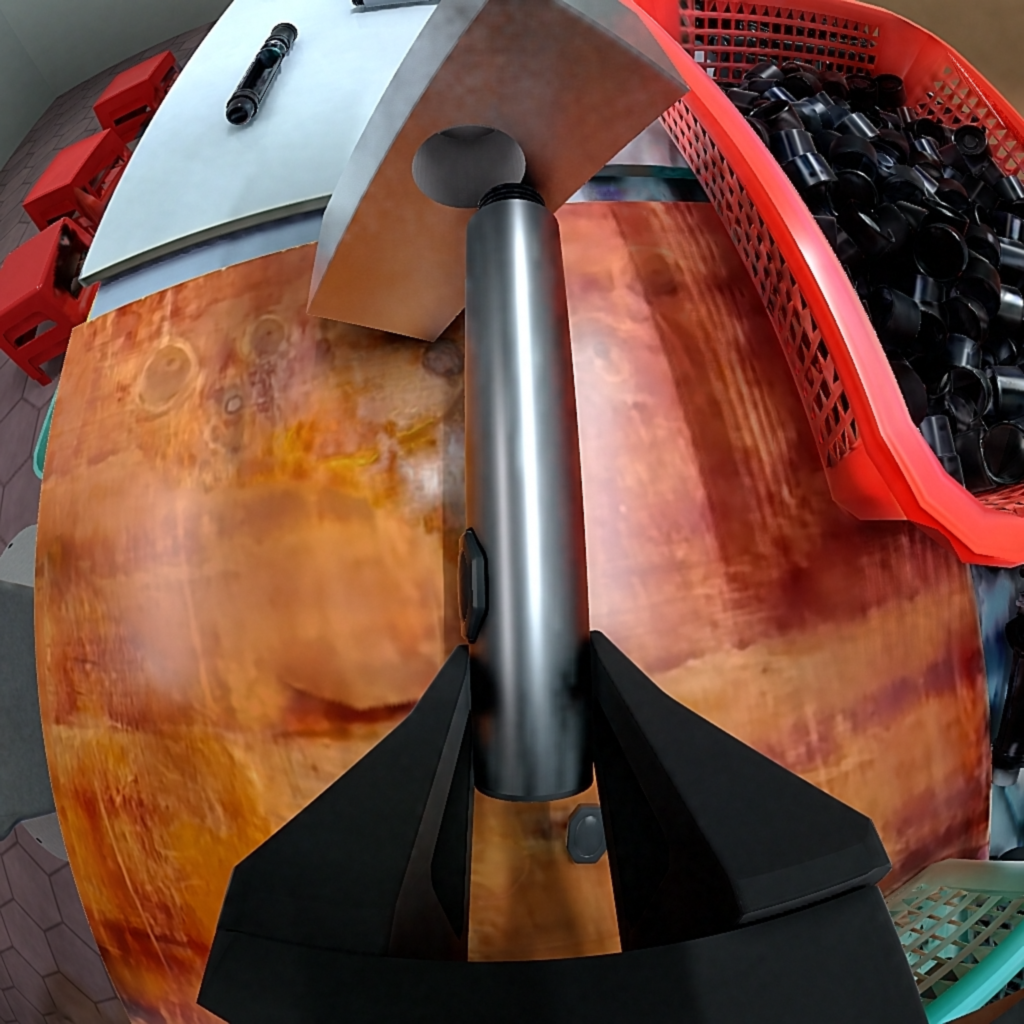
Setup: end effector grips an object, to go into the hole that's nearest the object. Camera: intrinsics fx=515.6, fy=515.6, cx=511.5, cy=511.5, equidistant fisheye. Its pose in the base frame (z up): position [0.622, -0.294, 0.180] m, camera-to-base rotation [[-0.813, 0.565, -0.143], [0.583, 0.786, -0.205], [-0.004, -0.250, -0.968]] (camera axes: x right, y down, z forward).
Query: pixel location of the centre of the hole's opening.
(468, 168)
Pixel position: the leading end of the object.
(511, 203)
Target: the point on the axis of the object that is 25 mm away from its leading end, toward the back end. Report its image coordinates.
(514, 266)
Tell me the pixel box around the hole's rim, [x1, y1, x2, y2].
[412, 124, 525, 208]
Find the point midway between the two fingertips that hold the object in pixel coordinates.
(528, 659)
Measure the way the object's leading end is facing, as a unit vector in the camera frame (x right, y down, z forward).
[-0.03, -0.98, 0.20]
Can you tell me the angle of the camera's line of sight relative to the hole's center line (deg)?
37 degrees
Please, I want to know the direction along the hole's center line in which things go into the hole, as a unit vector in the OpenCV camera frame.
[-0.07, -0.97, 0.25]
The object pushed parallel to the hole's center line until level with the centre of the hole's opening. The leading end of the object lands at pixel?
(510, 198)
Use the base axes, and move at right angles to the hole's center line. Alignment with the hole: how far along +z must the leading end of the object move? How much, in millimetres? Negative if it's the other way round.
12.6
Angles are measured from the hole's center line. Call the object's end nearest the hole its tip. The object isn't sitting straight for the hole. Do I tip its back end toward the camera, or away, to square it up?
Toward
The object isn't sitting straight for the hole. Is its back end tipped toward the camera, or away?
Away
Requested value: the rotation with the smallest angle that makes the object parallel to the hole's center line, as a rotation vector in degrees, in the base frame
[3, -2, 2]
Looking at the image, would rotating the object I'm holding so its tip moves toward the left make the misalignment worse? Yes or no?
No
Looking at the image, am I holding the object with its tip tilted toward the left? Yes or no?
No
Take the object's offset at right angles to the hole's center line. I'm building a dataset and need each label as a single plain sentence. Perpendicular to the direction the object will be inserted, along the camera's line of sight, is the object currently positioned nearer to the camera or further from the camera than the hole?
It is positioned further from the camera.
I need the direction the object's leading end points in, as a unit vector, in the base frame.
[-0.56, -0.83, 0.05]
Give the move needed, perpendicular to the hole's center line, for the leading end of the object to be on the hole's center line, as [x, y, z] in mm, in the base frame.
[9.8, -6.0, 12.6]
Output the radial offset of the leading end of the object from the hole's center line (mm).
17.0 mm
